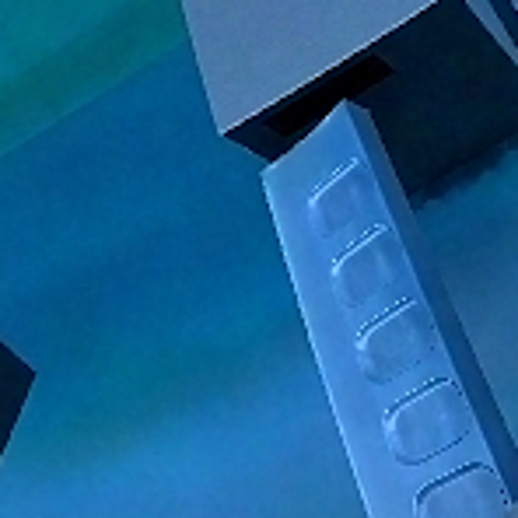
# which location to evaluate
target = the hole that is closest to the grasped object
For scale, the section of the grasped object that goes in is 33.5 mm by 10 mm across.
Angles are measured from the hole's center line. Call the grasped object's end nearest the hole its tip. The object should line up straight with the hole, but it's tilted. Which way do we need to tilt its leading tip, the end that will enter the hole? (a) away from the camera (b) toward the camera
b
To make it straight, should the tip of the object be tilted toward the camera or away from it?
The tip should be tilted 8° toward the camera.
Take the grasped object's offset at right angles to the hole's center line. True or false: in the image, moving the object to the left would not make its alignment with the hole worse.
False
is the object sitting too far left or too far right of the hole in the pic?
too far left
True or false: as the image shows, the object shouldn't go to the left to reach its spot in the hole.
True
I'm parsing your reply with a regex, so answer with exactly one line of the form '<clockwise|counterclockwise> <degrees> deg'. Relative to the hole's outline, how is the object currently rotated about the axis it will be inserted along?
counterclockwise 13 deg
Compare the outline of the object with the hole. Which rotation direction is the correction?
Clockwise
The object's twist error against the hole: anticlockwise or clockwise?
The twist error is anticlockwise.
